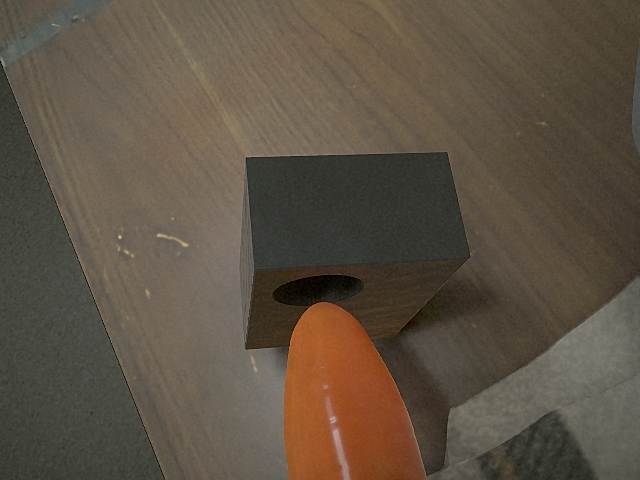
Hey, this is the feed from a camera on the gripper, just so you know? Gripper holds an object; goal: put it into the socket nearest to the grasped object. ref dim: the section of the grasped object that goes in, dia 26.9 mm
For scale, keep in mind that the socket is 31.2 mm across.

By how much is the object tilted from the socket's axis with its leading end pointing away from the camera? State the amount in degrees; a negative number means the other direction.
0
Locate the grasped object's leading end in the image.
[319, 303]
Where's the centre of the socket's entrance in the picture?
[318, 291]
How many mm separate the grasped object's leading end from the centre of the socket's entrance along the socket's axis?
5.7 mm
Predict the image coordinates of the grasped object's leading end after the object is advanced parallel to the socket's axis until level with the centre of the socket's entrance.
[317, 286]
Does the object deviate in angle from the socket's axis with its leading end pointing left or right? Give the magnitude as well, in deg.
Left, 5 degrees
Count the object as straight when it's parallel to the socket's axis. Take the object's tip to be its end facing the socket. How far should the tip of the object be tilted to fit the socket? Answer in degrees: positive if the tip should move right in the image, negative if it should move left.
+5°
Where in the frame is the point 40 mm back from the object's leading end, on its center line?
[347, 431]
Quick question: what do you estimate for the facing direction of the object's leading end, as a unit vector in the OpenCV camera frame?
[-0.20, -0.90, 0.39]
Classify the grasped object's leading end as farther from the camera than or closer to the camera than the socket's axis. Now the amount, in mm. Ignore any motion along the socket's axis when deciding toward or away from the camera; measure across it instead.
Closer, 4.8 mm
